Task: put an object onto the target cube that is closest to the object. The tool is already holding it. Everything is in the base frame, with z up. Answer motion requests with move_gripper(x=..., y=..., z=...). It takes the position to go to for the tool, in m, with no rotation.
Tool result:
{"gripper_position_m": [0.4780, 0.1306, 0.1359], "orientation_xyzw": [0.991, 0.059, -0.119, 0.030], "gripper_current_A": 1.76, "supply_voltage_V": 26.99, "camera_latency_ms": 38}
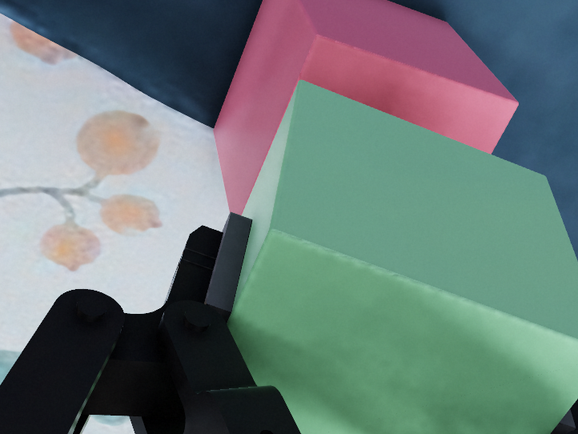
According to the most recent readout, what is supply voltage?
26.99 V
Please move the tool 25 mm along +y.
move_gripper(x=0.4780, y=0.1556, z=0.1359)
